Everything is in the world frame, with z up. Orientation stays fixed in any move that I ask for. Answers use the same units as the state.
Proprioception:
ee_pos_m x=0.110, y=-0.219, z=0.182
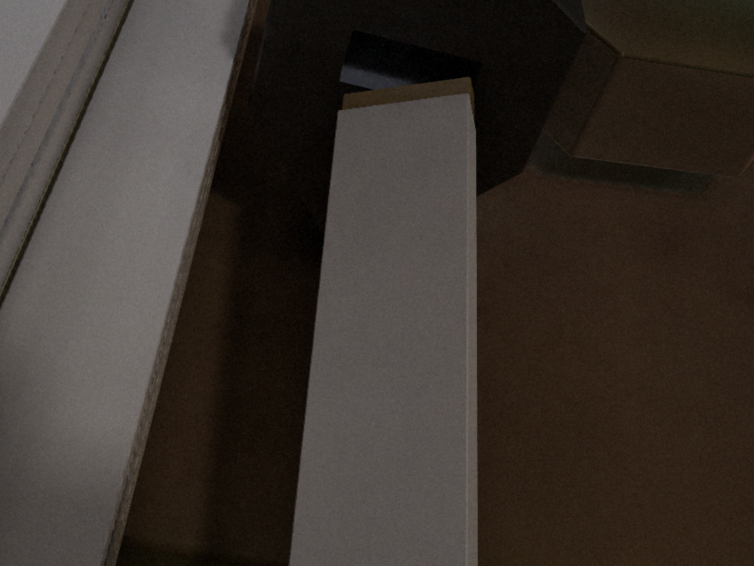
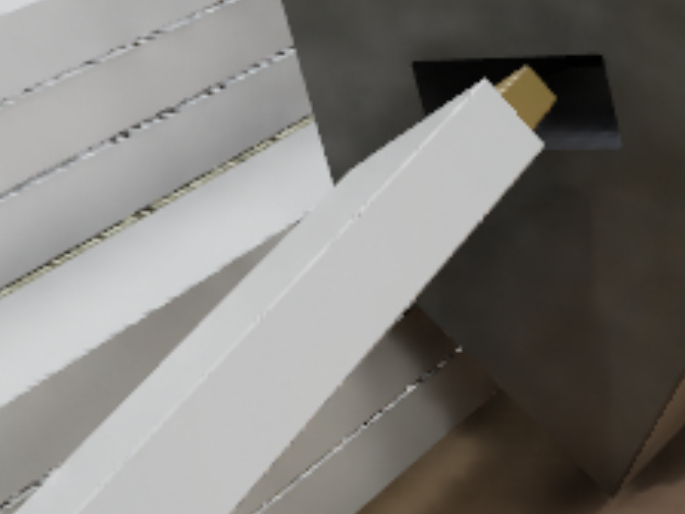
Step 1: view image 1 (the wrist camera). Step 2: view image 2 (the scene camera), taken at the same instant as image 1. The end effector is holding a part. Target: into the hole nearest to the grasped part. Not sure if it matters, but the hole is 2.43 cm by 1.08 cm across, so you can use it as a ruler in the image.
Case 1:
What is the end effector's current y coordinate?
-0.219
